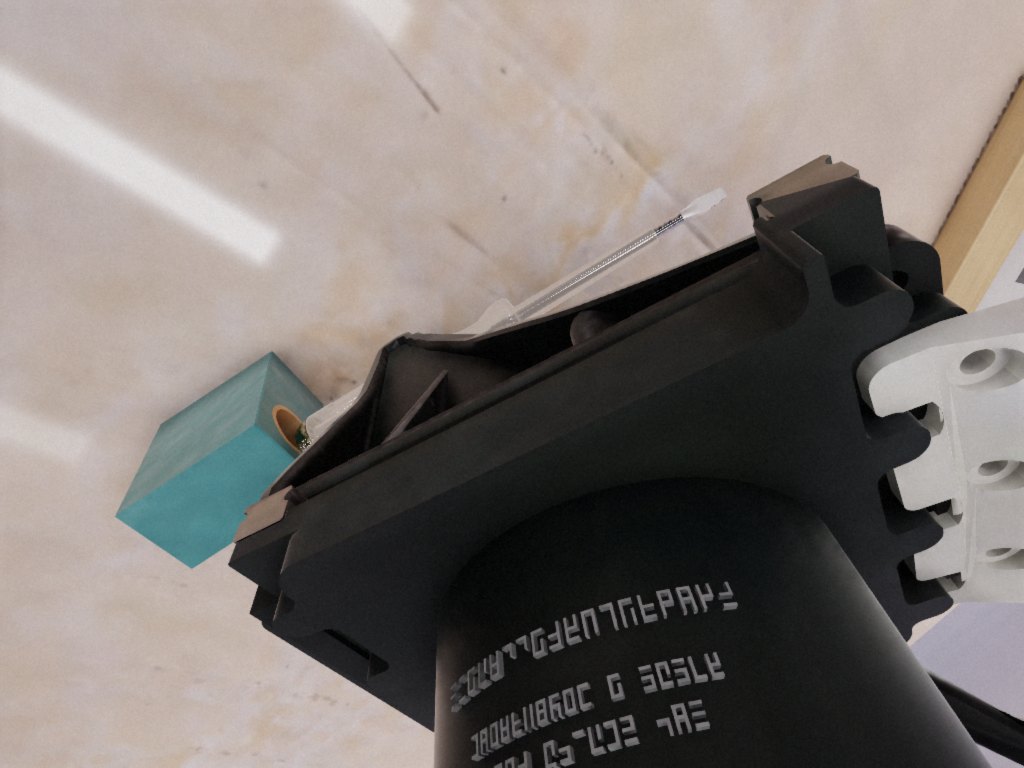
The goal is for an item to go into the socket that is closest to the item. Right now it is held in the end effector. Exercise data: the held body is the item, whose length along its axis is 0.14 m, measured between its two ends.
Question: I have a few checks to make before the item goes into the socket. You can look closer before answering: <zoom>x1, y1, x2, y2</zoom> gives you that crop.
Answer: <zoom>230, 390, 370, 530</zoom>
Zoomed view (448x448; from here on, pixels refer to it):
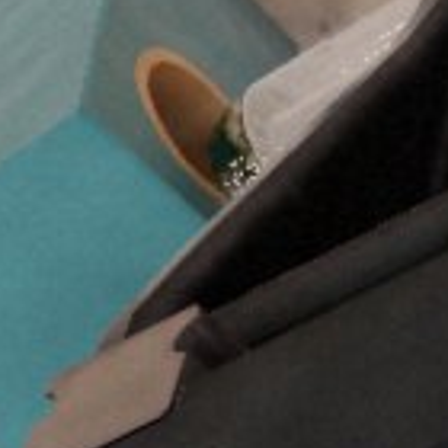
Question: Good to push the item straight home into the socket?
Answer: Not yet. Swing the item's rear end 6 deg farther from the camera, pivoting on its leading end. Shift the item 5.7 mm up in the image and 5.3 mm farther from the camera. Then slide it straight in.
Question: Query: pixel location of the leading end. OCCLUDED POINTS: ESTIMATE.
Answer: (243, 179)
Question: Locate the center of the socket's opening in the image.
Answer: (206, 132)
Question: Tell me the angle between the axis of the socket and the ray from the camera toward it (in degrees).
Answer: 68 deg
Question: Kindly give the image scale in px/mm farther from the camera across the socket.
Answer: 4.1
